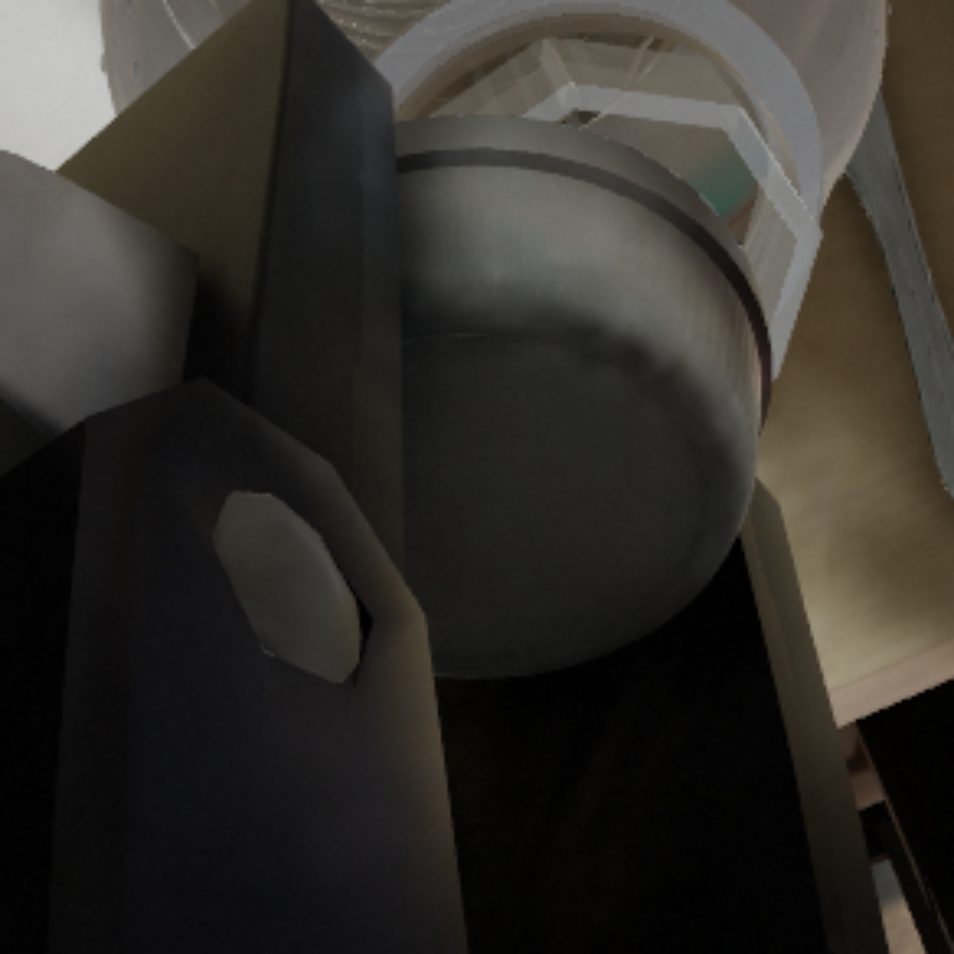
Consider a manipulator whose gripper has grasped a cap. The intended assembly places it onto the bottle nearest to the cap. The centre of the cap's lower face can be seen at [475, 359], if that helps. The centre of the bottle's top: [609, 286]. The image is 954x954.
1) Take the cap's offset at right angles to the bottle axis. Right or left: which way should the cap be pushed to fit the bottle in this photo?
It should be pushed to the right.
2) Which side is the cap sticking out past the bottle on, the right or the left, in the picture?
left
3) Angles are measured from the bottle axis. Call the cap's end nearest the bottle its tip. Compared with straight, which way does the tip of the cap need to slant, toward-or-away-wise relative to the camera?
Away from the camera
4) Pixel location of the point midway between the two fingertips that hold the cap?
[421, 348]
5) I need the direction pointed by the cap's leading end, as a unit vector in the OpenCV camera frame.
[0.08, -0.64, 0.76]
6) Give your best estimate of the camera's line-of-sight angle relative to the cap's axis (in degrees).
39
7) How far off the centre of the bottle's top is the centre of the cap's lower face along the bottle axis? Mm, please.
5 mm
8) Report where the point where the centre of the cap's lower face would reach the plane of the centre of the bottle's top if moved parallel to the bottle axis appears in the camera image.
[463, 311]
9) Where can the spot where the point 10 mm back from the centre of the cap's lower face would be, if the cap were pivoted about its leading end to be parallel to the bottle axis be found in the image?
[502, 471]
